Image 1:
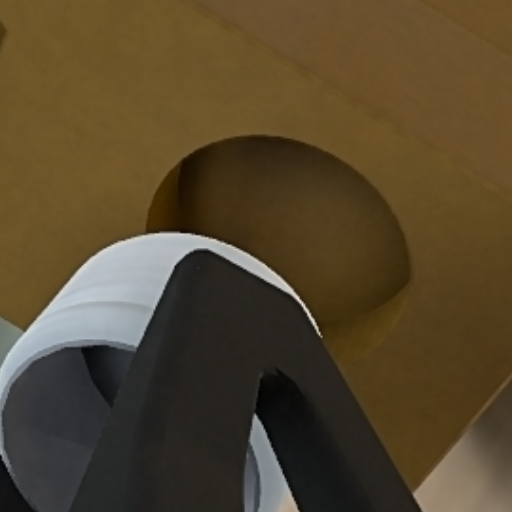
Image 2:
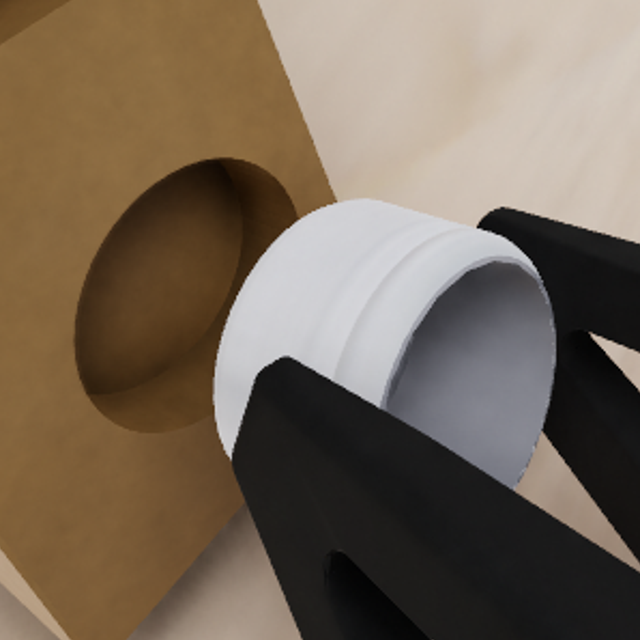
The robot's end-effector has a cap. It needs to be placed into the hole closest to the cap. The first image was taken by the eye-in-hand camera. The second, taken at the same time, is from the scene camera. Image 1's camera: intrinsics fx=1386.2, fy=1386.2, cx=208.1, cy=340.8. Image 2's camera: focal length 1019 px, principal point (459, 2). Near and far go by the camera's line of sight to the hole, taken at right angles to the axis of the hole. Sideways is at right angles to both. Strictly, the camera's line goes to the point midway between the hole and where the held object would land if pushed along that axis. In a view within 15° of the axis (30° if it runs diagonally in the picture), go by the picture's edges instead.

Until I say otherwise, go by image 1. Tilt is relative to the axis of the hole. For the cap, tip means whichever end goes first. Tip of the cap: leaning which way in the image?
Right

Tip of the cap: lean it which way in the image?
Left

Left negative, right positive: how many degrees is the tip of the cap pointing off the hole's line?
3°

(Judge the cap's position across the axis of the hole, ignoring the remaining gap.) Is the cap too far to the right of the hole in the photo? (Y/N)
N

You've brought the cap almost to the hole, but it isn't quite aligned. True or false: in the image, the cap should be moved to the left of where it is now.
False
